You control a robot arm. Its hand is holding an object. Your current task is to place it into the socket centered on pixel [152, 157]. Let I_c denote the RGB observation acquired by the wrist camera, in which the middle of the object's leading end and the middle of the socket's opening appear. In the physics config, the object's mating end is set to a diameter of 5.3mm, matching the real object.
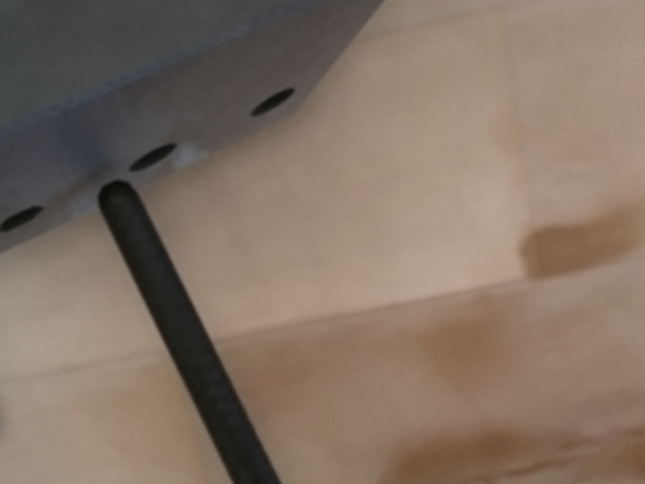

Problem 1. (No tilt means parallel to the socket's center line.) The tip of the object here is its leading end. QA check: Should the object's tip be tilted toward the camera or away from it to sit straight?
The tip should be tilted 15° away from the camera.
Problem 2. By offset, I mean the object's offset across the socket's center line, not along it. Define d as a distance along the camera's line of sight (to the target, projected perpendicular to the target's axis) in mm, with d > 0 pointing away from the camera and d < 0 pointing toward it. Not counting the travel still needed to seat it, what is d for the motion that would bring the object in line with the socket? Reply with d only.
6.5
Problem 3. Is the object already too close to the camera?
Yes
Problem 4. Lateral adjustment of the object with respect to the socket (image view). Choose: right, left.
Right
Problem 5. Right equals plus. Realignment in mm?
5.9 mm
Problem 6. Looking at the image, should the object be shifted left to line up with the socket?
No
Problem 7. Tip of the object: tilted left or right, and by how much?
Right by 4°
